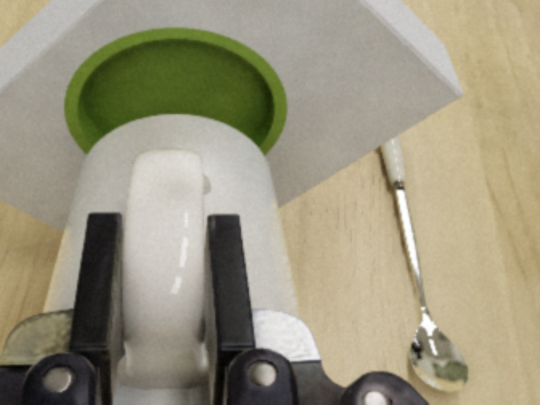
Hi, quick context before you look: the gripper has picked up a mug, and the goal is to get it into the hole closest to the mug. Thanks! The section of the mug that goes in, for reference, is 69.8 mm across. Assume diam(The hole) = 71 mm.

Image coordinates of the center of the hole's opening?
(177, 115)
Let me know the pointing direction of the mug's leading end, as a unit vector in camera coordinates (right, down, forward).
[-0.05, -0.63, 0.77]
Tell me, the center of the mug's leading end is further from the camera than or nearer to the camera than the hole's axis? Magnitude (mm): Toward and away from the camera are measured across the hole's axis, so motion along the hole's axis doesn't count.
further, 16 mm
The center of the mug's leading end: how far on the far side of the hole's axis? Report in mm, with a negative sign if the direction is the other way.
16
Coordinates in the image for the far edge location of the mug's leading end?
(175, 244)
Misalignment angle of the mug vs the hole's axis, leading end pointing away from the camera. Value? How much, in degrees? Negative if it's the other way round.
4
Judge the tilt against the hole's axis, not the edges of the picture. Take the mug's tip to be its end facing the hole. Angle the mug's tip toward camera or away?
toward
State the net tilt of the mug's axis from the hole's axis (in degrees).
4 degrees
